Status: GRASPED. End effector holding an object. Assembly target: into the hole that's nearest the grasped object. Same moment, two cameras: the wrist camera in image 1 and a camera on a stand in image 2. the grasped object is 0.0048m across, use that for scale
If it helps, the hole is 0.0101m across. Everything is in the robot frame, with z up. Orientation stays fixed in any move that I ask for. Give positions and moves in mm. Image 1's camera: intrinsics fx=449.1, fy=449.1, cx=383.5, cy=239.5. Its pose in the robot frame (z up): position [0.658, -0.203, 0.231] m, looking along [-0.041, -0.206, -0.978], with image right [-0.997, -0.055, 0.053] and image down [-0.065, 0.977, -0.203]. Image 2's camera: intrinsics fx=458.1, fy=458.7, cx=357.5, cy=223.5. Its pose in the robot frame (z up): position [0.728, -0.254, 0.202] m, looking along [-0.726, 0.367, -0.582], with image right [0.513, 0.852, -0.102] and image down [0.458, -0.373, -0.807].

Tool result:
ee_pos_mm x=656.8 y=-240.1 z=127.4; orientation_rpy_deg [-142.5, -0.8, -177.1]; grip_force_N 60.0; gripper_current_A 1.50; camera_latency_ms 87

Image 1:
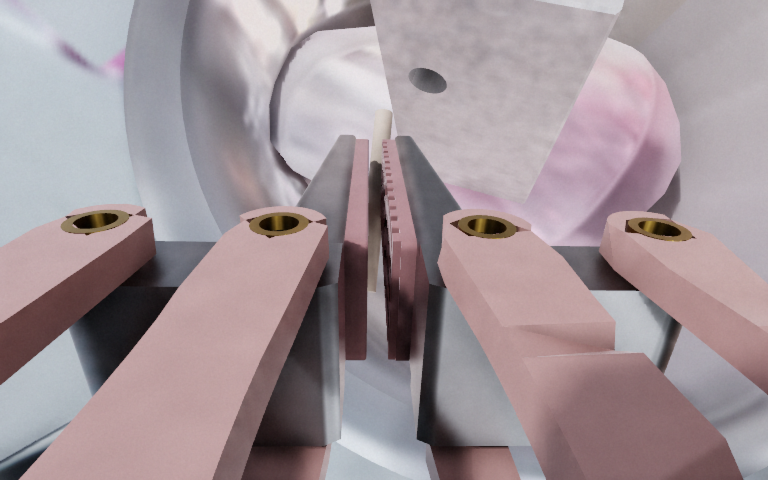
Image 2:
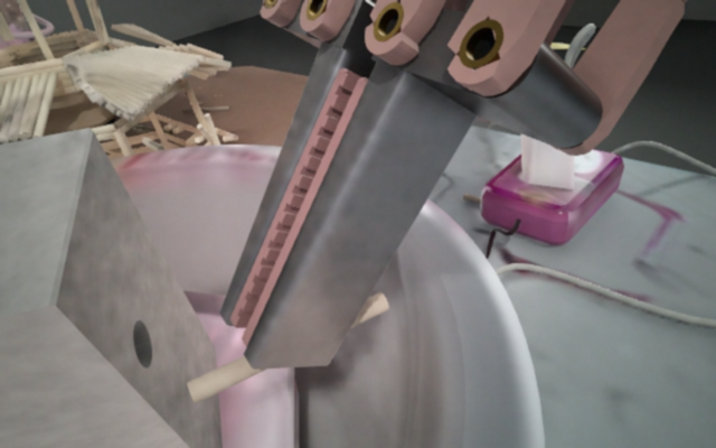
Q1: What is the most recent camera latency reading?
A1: 87 ms
